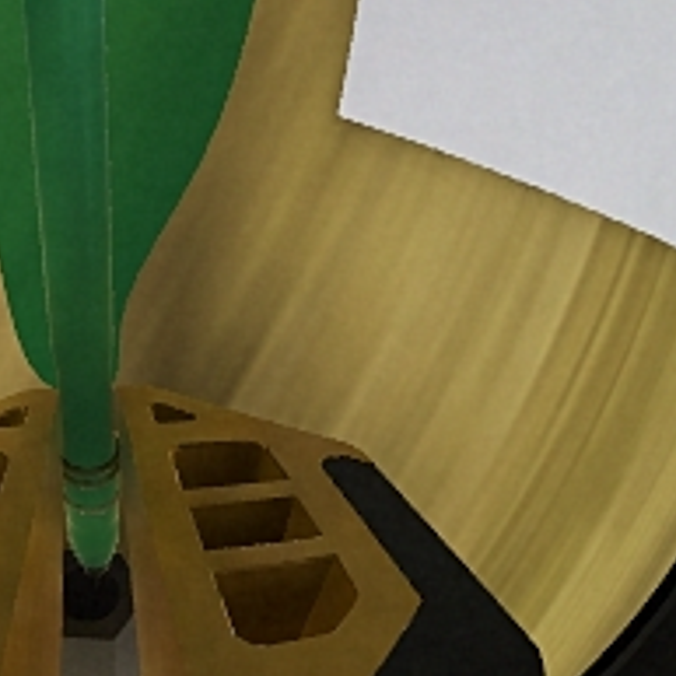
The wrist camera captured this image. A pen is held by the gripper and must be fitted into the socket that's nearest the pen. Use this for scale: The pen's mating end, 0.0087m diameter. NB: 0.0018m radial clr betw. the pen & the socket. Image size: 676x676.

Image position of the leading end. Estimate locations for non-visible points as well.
(96, 574)

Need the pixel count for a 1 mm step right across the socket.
5.3

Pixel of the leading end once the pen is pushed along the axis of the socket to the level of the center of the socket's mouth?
(96, 578)

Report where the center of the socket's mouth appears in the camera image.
(87, 593)

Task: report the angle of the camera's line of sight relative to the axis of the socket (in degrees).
27°

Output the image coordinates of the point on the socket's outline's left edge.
(55, 595)

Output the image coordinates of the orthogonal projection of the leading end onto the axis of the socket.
(87, 590)

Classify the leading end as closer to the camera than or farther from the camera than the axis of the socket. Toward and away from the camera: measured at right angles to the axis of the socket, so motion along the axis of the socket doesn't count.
Farther

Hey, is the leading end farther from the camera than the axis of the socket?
Yes
